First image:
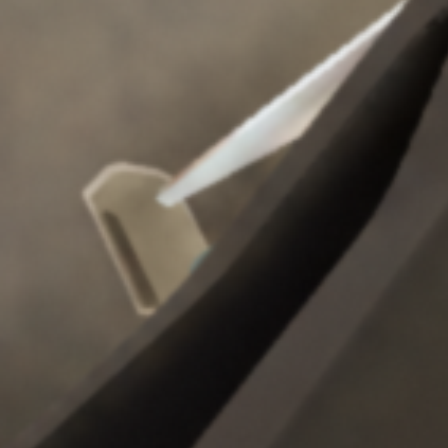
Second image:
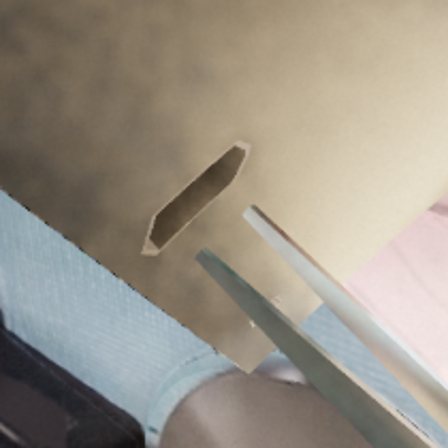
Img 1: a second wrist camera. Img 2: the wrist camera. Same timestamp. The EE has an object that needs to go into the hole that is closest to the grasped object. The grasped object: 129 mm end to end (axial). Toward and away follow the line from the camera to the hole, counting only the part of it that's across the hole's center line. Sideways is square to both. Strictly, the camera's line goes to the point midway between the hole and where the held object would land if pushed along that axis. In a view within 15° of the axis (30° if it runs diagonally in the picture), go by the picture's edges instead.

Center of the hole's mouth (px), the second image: (194, 198)
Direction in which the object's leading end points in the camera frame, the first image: [-0.47, 0.39, 0.79]
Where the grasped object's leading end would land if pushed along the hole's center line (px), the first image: (160, 244)
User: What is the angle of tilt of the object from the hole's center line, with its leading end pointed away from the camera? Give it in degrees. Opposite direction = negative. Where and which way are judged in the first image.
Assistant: -3.0
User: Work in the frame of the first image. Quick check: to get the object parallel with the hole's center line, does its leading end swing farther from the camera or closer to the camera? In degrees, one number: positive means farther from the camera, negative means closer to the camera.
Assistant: 3.0
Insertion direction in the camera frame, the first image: [-0.45, 0.33, 0.83]
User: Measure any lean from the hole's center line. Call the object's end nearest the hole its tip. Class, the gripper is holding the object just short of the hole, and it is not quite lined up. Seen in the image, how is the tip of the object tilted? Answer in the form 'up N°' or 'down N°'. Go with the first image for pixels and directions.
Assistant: down 2.3°
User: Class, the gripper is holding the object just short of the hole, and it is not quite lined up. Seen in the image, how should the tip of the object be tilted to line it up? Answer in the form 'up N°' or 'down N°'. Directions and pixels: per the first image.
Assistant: up 2.3°
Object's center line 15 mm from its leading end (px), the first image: (247, 190)
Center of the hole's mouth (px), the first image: (156, 244)
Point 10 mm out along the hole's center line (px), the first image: (195, 224)
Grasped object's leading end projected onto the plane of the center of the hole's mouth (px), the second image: (194, 200)
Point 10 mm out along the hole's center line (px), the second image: (249, 255)
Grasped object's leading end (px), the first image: (180, 233)
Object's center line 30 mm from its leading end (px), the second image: (409, 407)
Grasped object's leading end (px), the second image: (222, 229)
